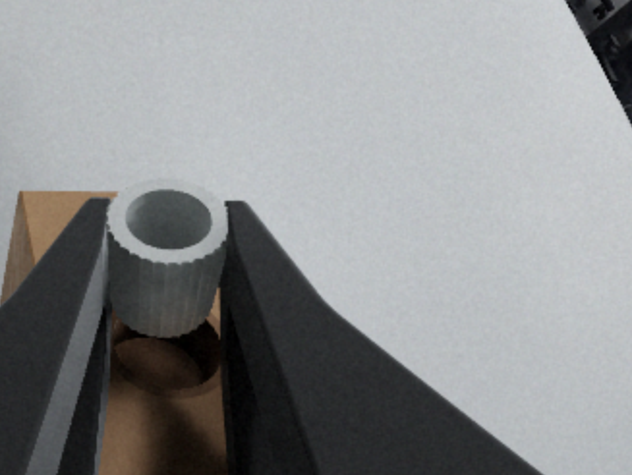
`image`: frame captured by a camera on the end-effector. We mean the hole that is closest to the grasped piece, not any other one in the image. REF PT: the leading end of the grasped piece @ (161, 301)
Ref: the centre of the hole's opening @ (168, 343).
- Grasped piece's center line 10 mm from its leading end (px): (165, 251)
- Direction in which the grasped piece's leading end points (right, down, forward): [-0.07, 0.82, 0.57]

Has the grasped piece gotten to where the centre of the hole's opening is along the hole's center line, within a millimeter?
No
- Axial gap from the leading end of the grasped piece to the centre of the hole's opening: 8.5 mm
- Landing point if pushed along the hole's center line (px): (147, 337)

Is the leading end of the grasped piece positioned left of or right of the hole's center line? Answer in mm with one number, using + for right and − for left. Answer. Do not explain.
-3.1

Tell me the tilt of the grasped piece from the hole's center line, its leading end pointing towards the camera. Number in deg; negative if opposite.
-3

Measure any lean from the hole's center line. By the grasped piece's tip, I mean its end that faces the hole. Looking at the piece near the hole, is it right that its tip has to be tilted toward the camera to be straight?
Yes

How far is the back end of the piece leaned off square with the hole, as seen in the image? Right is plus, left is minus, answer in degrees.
-10°

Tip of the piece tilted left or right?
Right
